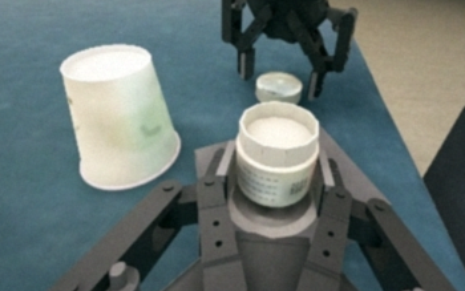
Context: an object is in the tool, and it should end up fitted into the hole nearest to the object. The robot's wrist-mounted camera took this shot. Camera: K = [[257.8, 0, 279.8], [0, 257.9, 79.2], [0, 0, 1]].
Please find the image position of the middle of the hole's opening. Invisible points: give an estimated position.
(272, 186)
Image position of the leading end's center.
(274, 176)
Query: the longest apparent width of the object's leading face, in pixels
73
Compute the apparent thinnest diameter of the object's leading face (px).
56
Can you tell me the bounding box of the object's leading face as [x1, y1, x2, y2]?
[237, 151, 310, 208]
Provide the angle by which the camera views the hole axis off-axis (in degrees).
36
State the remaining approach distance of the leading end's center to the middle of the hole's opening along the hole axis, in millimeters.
2.9 mm
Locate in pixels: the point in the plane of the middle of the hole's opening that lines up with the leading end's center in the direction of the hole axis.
(273, 179)
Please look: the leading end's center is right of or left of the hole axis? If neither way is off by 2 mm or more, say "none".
none
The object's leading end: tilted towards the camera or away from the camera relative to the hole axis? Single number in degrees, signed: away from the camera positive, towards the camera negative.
-6
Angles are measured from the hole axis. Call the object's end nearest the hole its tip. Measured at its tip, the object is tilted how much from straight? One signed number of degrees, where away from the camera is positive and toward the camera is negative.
-6°
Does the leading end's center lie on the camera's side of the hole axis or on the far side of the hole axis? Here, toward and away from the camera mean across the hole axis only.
far side
